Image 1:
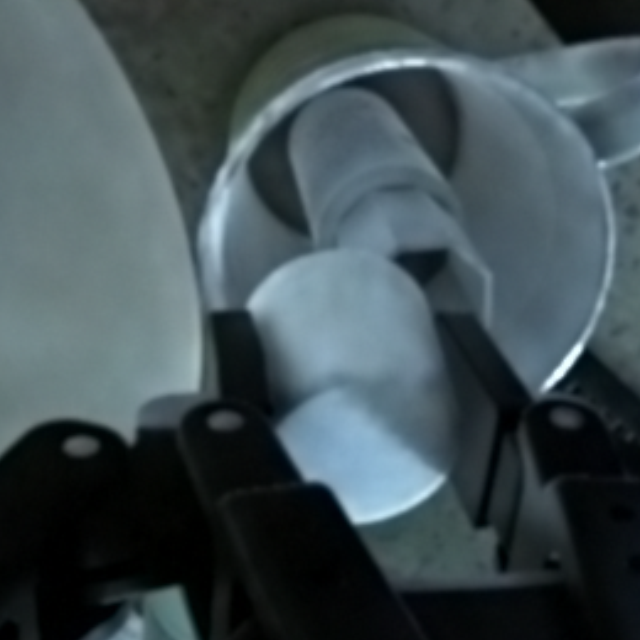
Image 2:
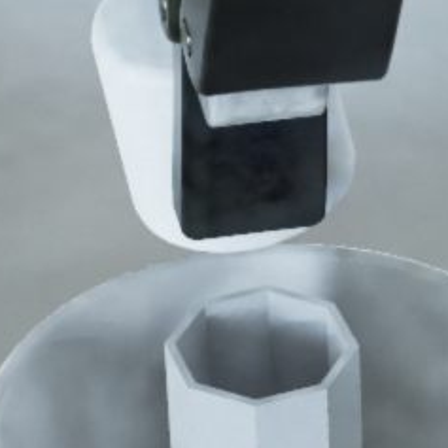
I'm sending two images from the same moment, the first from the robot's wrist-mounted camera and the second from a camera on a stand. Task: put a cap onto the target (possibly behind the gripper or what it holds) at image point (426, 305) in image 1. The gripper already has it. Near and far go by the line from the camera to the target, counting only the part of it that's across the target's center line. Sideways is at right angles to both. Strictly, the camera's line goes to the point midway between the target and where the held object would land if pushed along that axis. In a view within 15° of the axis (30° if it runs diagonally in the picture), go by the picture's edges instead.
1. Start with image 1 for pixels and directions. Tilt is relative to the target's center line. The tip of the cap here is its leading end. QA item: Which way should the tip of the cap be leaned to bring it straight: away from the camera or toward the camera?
The tip should be leaned 9° away from the camera.

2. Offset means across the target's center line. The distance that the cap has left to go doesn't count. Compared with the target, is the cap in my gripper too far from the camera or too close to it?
It's too close to the camera.

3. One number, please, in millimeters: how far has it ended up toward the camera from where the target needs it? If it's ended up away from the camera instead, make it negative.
+11 mm

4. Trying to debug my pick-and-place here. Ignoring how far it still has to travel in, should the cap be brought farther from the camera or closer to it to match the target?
Farther

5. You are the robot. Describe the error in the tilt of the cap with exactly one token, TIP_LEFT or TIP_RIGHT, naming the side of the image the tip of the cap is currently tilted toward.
TIP_RIGHT

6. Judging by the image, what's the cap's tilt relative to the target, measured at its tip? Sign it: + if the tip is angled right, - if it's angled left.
3°

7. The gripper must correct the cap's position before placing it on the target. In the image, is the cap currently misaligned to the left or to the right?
To the left

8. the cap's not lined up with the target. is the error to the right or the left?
to the left

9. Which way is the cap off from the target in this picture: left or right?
left
